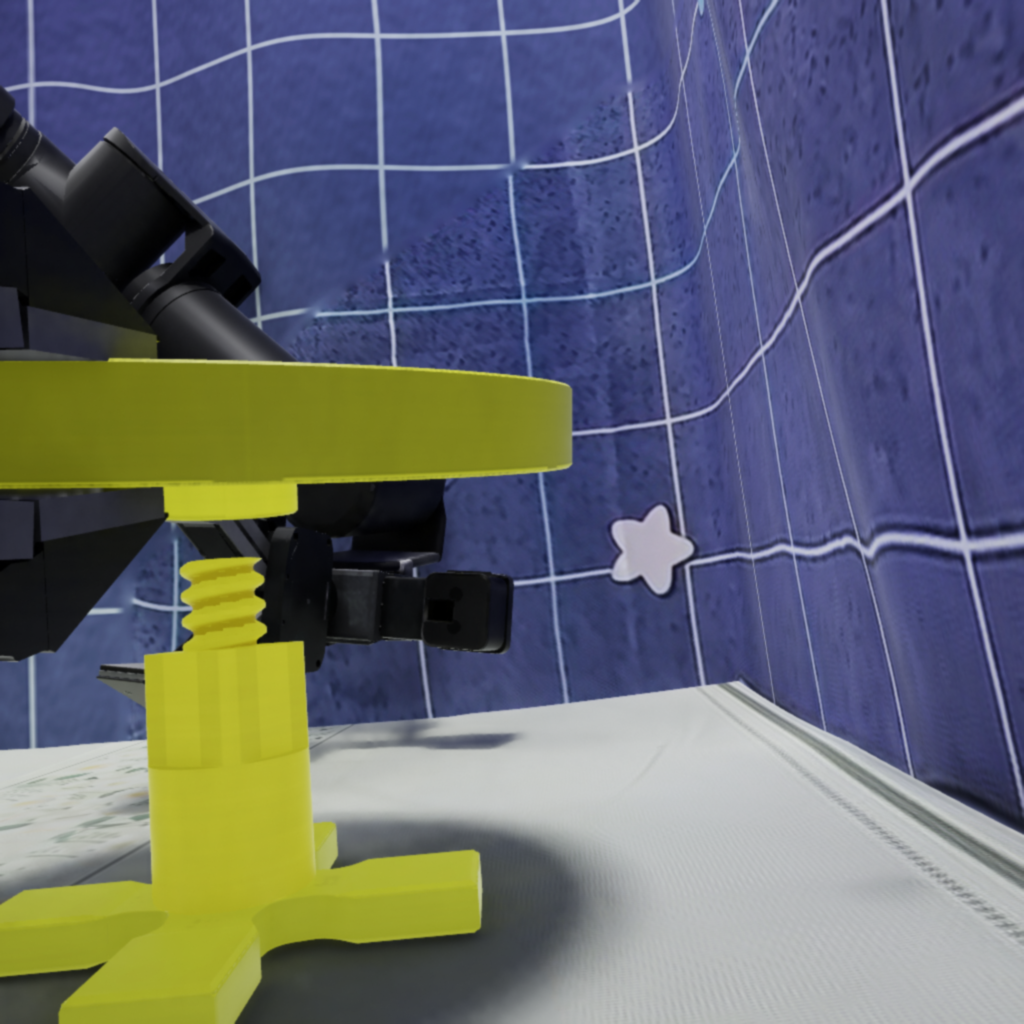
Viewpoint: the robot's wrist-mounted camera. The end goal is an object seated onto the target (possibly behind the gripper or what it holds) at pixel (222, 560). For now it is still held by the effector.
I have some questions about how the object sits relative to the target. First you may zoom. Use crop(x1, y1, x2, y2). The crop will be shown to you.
crop(90, 350, 370, 630)
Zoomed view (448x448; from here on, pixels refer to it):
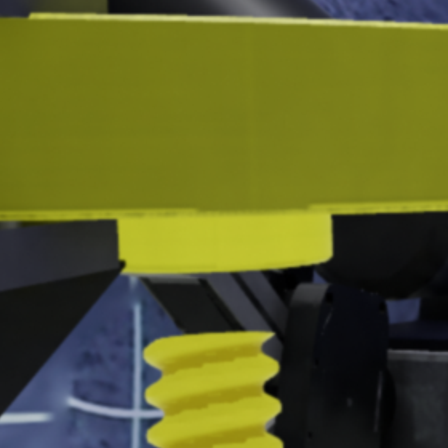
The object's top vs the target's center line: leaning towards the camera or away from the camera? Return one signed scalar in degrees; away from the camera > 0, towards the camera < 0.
-12
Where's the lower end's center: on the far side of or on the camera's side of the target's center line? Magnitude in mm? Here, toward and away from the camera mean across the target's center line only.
Hard to tell from this view: probably between 14.0 mm to the camera's side and 3.0 mm to the far side. A closer look or another angle would help.
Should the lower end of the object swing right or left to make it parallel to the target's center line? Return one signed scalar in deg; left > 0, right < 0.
-1
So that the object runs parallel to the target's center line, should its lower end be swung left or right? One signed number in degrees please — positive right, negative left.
1
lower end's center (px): (209, 261)
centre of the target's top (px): (212, 337)
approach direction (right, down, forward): [0.08, 0.99, -0.10]
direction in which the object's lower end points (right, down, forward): [0.00, 1.00, 0.09]
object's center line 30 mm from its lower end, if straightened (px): (201, 91)
